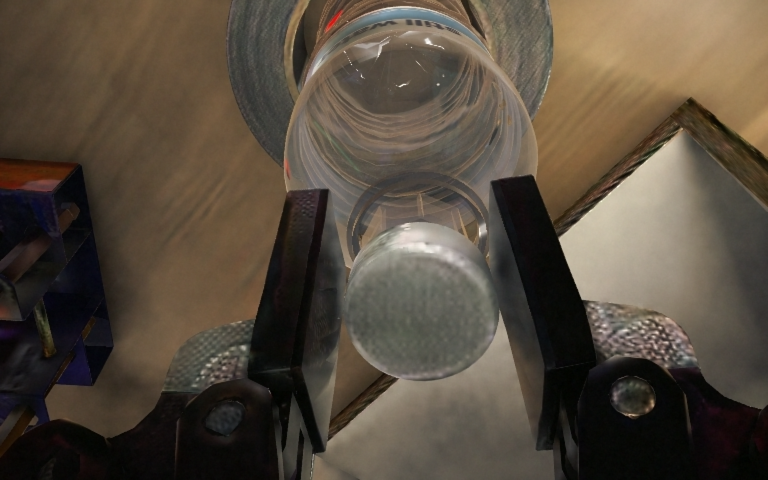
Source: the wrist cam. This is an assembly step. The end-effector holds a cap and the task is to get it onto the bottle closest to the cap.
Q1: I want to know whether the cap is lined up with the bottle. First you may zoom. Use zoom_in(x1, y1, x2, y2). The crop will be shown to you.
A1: zoom_in(330, 200, 540, 410)
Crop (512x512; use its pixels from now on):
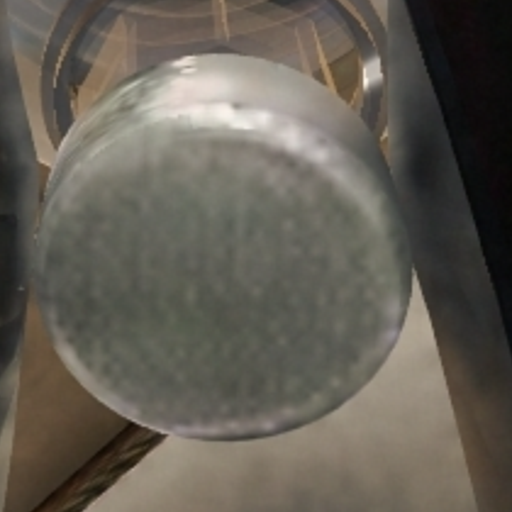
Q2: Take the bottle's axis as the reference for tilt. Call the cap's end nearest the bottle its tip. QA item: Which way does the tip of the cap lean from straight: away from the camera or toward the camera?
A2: The tip leans 6° away from the camera.
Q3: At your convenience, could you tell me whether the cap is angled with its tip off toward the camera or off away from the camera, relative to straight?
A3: Away
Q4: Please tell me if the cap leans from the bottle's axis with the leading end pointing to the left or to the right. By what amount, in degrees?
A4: 0°
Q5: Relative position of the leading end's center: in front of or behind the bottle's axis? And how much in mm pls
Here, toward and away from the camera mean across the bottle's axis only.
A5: Behind, 0.2 mm
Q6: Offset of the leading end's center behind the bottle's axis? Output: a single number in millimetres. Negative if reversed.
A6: 0.2
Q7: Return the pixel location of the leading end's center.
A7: (220, 218)
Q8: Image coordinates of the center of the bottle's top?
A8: (212, 149)
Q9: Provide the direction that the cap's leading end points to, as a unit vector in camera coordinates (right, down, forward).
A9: [0.01, -0.42, 0.91]
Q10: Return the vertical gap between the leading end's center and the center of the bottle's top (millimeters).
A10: 9.0 mm
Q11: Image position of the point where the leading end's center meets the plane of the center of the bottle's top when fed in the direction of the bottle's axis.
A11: (214, 151)
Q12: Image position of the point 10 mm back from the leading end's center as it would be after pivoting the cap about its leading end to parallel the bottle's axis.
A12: (227, 303)
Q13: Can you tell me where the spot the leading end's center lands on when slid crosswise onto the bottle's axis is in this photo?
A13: (218, 216)
